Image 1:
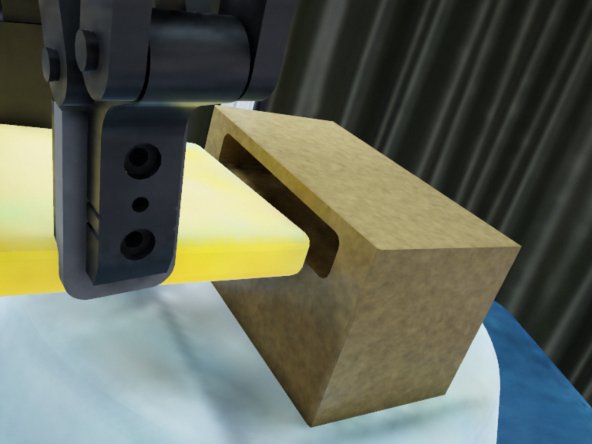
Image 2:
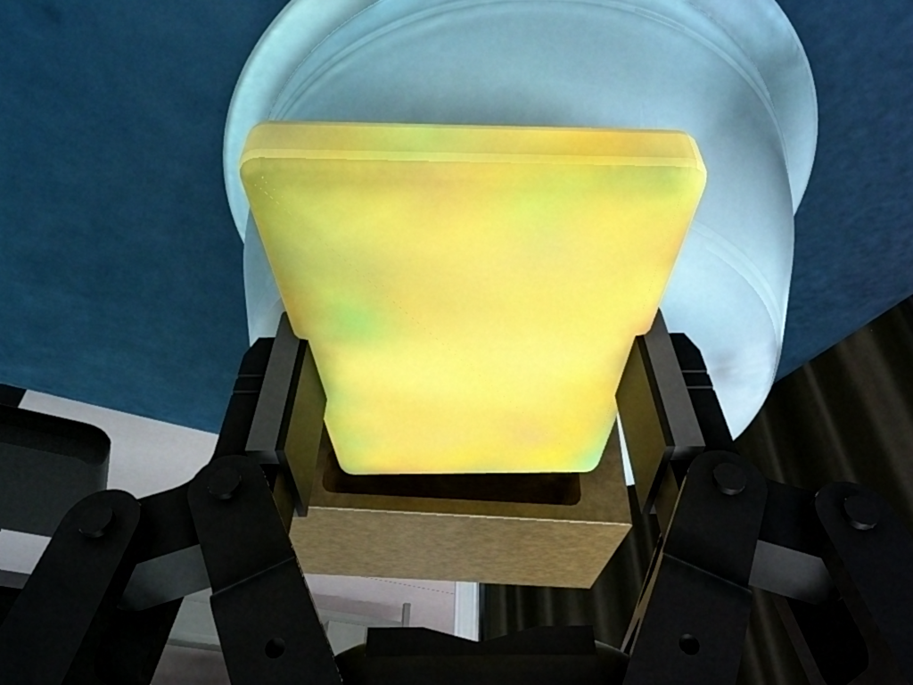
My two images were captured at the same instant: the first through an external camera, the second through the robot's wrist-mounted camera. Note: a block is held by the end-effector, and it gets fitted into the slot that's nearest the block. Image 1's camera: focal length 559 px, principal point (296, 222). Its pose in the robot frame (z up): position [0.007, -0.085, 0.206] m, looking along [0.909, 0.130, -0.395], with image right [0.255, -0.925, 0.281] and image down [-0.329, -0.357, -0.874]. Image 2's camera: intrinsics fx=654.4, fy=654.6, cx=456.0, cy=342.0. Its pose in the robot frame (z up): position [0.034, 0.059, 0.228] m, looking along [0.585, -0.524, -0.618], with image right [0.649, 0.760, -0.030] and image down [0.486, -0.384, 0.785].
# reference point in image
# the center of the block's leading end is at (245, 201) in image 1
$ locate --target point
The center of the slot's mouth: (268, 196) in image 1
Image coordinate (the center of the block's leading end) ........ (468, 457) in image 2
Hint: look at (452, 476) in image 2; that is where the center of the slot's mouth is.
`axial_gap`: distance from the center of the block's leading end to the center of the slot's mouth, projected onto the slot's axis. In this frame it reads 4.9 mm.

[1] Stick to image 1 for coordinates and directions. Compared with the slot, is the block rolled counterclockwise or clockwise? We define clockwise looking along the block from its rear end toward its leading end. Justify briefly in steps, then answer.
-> Across its leading end, its midline runs from (241, 217) to (250, 184)
Matched to the slot, that would run from (240, 217) to (250, 184)
So it's rolled about 2° counterclockwise
=> counterclockwise

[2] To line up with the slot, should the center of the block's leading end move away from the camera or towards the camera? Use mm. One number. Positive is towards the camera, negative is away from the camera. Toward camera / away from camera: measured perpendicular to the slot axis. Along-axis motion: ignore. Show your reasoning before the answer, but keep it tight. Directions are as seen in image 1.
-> Image 1: leading end at (245, 201), slot at (268, 196)
Image 2: leading end at (468, 457), slot at (452, 476)
Let g be the gap along the axis, d the offset away from image 1's camera, and s the offset downward in image 1
s ≈ 1.7 mm
In image 1 it looks 6.9 mm out along the axis: 0.85 g + 0.52 d = 6.9
In image 2 it looks 3.6 mm across the axis (right is positive): 0.86 d - 0.5 s = 3.6
Solving: g = 5.0 mm, d = 5.2 mm
=> 5.2

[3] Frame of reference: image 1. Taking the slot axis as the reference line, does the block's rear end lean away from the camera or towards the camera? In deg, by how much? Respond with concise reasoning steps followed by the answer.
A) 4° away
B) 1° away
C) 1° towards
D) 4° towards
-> If it were straight, the block would be seen about 61° from end-on
It's seen about 57° from end-on
Its rear end leans 61 - 57 = 4° towards the camera, so its leading end points away from the camera
=> D

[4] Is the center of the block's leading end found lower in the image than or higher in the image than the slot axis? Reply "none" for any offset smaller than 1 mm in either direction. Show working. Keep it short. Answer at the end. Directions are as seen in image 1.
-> Leading end at (245, 201), slot at (268, 196)
Gap along the axis ≈ 4.9 mm
Pushed straight in, it lands at (259, 201)
Its miss has a component of 5.6 px down in the image
Scale that way ≈ 3.31 px/mm
Offset = 5.6 / 3.31 = 1.7 mm
=> lower

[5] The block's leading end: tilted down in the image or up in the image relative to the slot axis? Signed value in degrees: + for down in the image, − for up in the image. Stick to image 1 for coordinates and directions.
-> 0
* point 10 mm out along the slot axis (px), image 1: (239, 195)
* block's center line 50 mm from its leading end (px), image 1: (74, 195)
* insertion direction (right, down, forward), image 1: [0.82, 0.01, 0.57]
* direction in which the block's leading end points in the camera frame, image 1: [0.79, 0.01, 0.62]
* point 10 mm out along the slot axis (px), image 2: (454, 459)
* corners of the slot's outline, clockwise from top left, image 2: (327, 448), (578, 462), (582, 506), (320, 492)
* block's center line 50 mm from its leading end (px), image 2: (470, 352)
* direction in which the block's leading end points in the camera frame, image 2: [0.00, 0.60, 0.80]
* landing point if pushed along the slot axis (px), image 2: (466, 465)

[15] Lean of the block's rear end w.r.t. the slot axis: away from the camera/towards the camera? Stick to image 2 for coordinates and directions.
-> towards
